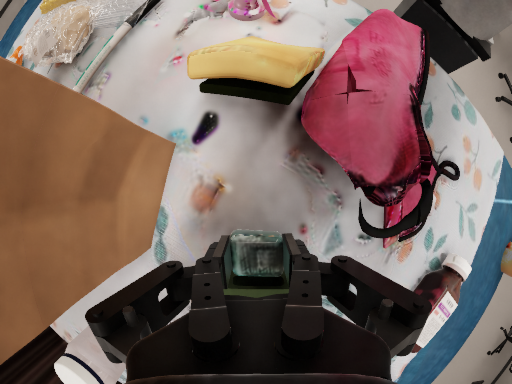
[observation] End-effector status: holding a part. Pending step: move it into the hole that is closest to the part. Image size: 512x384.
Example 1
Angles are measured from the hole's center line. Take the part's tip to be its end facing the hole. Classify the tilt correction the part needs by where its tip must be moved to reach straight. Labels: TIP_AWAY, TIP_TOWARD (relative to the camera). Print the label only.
TIP_TOWARD

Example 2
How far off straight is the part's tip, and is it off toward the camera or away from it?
6°, away from the camera

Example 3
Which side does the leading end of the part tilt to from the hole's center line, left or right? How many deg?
0°

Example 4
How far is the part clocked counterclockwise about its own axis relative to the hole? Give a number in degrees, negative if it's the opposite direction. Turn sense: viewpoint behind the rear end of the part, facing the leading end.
-2
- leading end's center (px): (257, 273)
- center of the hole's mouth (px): (258, 280)
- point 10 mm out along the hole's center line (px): (258, 268)
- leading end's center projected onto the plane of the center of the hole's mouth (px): (257, 280)
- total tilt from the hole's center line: 6°
